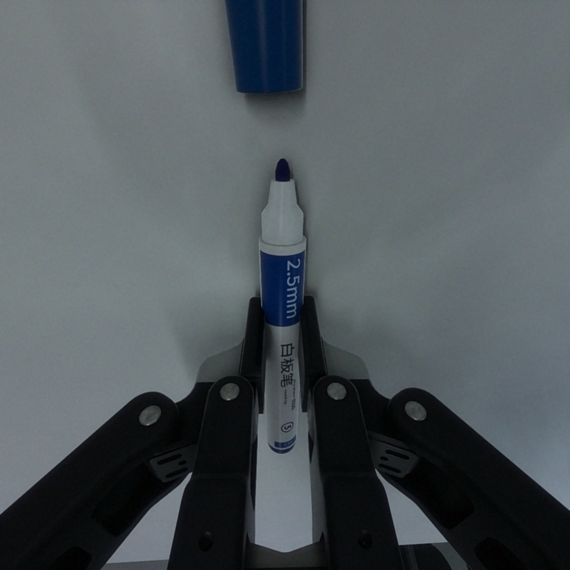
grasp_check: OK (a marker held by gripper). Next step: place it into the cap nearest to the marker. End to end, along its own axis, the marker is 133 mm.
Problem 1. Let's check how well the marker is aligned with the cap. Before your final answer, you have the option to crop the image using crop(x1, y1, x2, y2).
crop(140, 40, 390, 290)
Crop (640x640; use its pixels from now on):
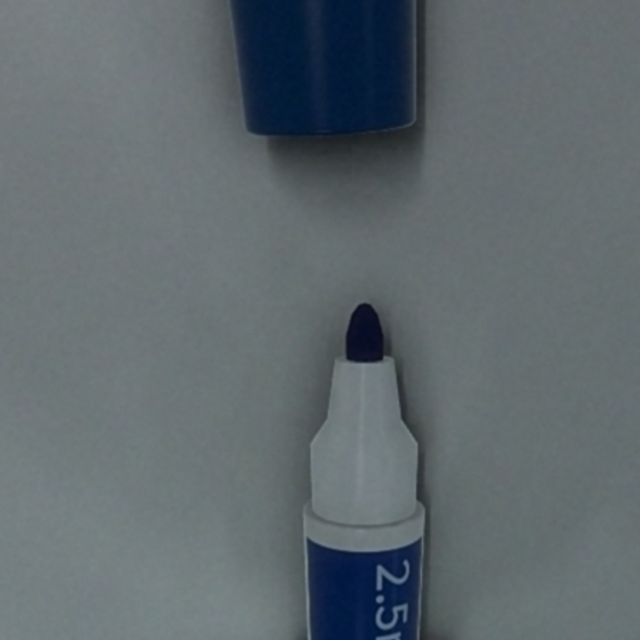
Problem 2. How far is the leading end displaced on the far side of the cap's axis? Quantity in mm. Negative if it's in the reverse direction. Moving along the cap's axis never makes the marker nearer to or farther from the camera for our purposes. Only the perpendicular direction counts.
3
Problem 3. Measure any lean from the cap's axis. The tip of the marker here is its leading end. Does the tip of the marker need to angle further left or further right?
Further left
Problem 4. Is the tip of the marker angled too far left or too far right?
Too far right
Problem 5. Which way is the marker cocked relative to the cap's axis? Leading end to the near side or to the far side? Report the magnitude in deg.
10° to the far side
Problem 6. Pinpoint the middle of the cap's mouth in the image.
[330, 127]
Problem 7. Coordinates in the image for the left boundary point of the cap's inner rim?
[258, 131]
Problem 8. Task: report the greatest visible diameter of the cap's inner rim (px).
145
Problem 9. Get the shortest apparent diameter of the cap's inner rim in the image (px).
13
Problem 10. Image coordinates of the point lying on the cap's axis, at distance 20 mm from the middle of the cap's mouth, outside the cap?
[344, 342]
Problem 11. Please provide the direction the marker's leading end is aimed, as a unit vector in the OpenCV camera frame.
[0.01, -0.88, -0.48]
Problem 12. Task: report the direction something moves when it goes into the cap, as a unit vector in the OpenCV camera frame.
[-0.04, -0.78, -0.63]
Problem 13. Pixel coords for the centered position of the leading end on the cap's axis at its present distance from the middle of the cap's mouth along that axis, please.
[342, 310]
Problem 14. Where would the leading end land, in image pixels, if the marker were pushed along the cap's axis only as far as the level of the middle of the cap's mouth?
[356, 123]
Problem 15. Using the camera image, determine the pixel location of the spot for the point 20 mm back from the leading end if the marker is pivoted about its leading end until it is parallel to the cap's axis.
[372, 465]
